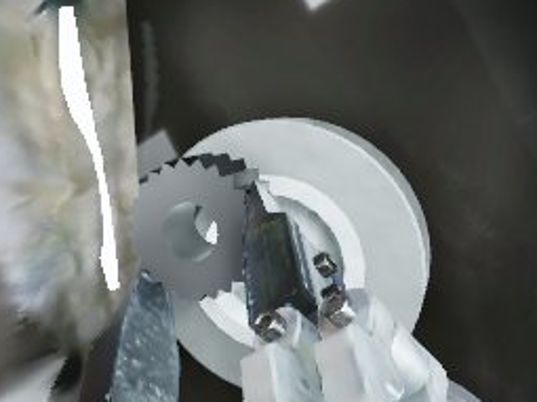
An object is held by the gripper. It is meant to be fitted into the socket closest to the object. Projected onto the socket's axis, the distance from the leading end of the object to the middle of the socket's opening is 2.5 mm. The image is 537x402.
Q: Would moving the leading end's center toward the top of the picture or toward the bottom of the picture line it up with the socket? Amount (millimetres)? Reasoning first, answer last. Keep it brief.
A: Leading end at (218, 218), socket at (269, 266)
Gap along the axis ≈ 2.5 mm
Pushed straight in, it lands at (221, 217)
Its miss has a component of 43.9 px toward the top of the picture
Scale that way ≈ 3.25 px/mm
Offset = 43.9 / 3.25 = 13.5 mm
Final answer: Down, 13.5 mm
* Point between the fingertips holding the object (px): (205, 225)
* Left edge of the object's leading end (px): (159, 212)
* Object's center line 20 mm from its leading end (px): (190, 231)
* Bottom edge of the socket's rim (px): (266, 335)
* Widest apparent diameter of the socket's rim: 149 px
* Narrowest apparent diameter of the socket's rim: 135 px
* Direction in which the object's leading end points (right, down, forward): [0.44, -0.21, 0.87]
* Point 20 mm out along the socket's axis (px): (246, 286)
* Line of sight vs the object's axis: 24°
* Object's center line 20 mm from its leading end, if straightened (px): (189, 232)
